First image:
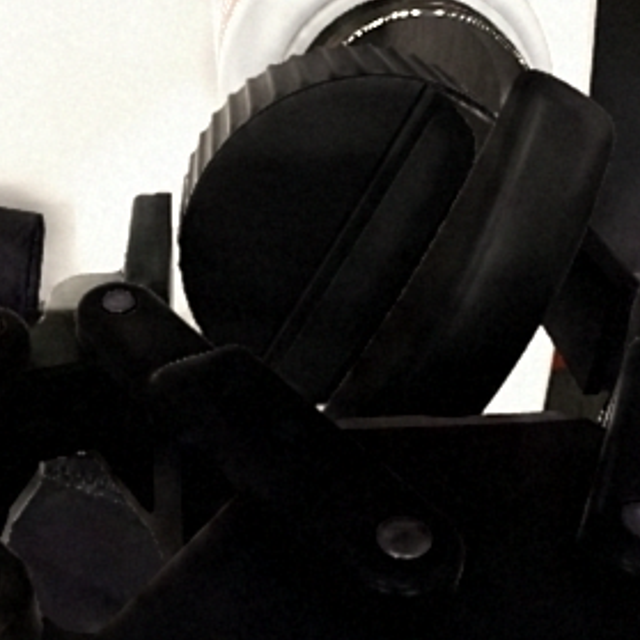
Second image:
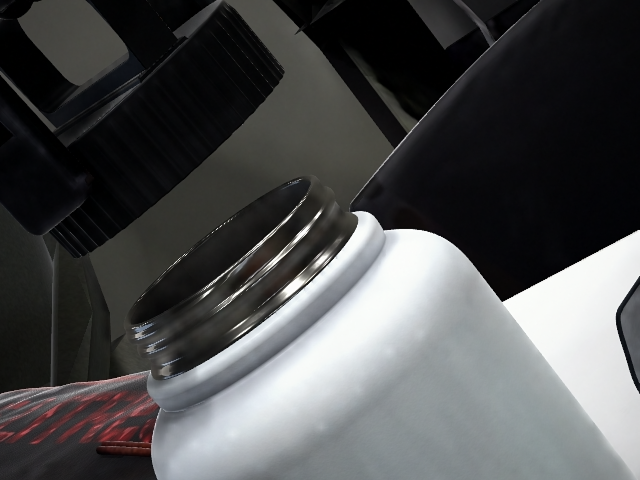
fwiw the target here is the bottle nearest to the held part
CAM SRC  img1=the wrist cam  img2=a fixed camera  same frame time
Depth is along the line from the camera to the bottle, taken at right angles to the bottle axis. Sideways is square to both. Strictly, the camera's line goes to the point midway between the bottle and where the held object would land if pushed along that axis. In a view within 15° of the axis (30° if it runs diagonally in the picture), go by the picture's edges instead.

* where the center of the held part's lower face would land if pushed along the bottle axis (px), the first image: (335, 175)
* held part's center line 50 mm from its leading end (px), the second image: (39, 9)
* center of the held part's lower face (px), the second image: (179, 164)
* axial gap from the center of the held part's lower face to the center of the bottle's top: 18.7 mm
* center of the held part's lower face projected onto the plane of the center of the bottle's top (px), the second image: (227, 224)
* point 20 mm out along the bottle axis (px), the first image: (448, 162)
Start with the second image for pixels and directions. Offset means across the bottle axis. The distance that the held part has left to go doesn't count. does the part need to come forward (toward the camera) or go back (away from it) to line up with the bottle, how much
forward, 21.6 mm
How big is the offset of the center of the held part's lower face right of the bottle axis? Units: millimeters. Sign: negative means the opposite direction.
5.4
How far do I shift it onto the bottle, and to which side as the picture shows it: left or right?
5.4 mm to the left
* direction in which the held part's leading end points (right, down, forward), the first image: [-0.02, -0.48, 0.88]
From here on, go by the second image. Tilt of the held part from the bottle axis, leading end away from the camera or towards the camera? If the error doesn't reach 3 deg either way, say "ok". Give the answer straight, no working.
ok
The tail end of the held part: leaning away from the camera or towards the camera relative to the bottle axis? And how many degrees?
away, 1 deg
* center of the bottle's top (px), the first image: (425, 134)
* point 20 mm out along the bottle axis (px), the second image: (165, 183)
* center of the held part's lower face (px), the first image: (347, 204)
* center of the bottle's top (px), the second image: (218, 249)
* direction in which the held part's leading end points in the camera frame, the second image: [0.66, 0.73, 0.16]
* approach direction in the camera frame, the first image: [0.01, -0.42, 0.91]
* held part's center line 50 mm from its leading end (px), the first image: (400, 340)
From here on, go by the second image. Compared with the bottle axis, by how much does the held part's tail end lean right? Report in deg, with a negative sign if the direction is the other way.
-4
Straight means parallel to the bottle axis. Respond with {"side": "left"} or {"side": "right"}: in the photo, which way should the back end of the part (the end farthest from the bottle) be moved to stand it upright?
{"side": "right"}
